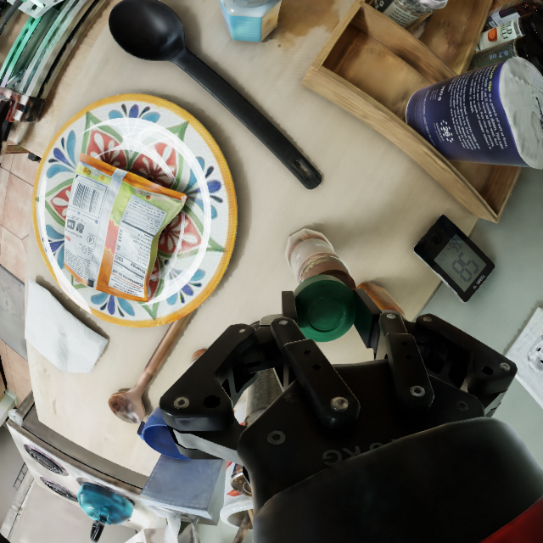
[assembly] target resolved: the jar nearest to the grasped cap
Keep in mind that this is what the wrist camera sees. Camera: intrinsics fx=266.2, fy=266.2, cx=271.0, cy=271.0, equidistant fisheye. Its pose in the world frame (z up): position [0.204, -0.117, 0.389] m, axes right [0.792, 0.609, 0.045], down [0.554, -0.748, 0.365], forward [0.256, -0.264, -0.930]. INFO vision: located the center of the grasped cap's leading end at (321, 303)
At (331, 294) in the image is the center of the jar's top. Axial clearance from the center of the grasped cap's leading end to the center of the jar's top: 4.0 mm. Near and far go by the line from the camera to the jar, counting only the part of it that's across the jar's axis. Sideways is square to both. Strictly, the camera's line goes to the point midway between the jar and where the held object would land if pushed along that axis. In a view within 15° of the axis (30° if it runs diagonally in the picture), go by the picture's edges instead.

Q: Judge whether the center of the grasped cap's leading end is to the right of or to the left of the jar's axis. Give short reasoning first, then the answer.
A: Leading end at (321, 303), jar at (331, 294)
Gap along the axis ≈ 4.0 mm
Pushed straight on, it lands at (319, 300)
Its miss has a component of 13.6 px to the left
Scale that way ≈ 1.48 px/mm
Offset = 13.6 / 1.48 = 9.2 mm
So: Left

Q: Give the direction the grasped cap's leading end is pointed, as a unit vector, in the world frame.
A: [0.13, -0.07, -0.99]

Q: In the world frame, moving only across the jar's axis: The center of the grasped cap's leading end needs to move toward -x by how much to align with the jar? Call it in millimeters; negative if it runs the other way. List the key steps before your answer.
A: Move to the right ≈ 9.2 mm, along [0.41, 0.91, 0.00]
Move further from the camera ≈ -0.2 mm, along [0.91, -0.41, 0.00]
x: 9.2 × 0.41 + -0.2 × 0.91 = 3.6 mm
So: -3.6

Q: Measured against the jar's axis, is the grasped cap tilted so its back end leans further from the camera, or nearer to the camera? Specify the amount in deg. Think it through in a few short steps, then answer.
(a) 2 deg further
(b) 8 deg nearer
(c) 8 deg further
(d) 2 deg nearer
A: If it were straight, the grasped cap would be seen about 31° from end-on
It's seen about 23° from end-on
Its back end leans 31 - 23 = 8° nearer to the camera, so its leading end points further from the camera
So: b

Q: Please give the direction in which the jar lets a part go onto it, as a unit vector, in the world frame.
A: [0.00, 0.00, -1.00]

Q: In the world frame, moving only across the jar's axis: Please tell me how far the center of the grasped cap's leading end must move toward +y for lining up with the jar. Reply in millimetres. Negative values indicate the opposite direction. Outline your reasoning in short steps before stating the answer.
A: Move to the right ≈ 9.2 mm, along [0.41, 0.91, 0.00]
Move further from the camera ≈ -0.2 mm, along [0.91, -0.41, 0.00]
y: 9.2 × 0.91 + -0.2 × -0.41 = 8.5 mm
So: 8.5
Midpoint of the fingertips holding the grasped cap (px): (321, 303)
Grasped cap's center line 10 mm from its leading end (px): (323, 309)
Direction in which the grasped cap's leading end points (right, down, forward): [0.01, -0.24, 0.97]
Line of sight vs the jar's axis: 31 deg
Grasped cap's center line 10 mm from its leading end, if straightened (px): (324, 311)
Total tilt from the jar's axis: 8 deg
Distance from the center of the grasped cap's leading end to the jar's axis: 9.2 mm
